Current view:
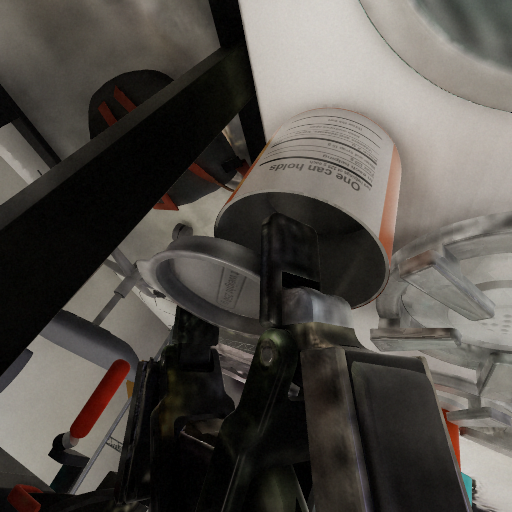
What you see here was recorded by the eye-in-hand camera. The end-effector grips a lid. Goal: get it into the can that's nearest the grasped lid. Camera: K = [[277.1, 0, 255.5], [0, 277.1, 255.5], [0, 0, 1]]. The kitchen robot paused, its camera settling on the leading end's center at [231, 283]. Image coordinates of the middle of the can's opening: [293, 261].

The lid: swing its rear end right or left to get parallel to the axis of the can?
left
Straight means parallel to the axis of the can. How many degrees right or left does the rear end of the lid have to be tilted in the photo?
3° left.
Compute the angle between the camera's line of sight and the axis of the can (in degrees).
53
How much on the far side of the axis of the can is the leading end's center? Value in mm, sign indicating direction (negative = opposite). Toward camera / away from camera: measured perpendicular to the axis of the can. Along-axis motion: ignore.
+23
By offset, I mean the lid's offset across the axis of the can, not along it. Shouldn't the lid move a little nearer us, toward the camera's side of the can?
Yes
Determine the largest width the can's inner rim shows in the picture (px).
176
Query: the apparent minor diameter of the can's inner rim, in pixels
106
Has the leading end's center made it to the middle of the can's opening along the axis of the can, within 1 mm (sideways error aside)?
no
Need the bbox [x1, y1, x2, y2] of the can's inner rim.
[216, 192, 385, 309]
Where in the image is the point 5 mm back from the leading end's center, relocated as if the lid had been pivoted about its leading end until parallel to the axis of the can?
[226, 293]
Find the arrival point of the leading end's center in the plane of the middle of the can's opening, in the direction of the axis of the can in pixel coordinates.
[237, 271]
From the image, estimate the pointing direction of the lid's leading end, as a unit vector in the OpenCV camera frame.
[0.32, -0.78, 0.54]
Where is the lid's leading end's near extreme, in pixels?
[242, 245]
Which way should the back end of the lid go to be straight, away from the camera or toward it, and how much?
Toward the camera, 3 degrees.
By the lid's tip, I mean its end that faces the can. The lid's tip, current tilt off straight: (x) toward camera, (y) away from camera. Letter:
x
